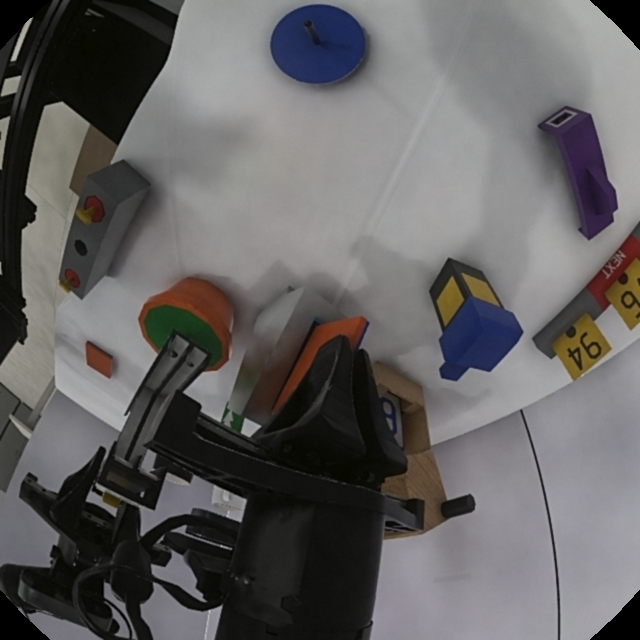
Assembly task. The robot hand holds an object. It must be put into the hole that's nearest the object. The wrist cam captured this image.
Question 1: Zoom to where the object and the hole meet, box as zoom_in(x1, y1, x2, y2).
zoom_in(180, 250, 390, 460)
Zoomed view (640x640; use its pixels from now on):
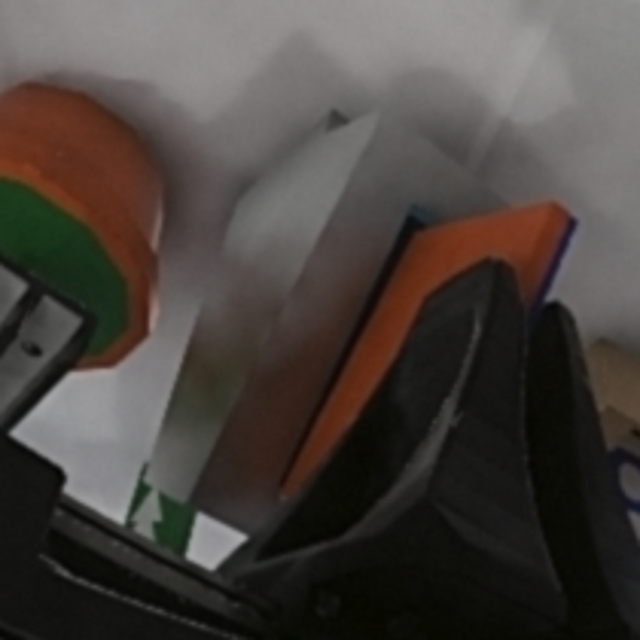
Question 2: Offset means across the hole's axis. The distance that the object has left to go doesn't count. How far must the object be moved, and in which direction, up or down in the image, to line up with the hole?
2.9 mm up
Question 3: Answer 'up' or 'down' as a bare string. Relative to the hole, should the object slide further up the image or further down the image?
up
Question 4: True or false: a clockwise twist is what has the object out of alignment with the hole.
True
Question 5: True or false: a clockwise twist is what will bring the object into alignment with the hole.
False
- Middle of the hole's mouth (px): (360, 353)
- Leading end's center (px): (362, 366)
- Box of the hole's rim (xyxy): [277, 212, 435, 502]
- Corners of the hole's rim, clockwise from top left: (409, 212), (435, 231), (309, 502), (277, 486)
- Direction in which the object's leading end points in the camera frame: [-0.55, 0.14, 0.83]
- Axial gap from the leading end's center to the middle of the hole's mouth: 0.3 mm
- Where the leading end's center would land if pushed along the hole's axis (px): (361, 366)
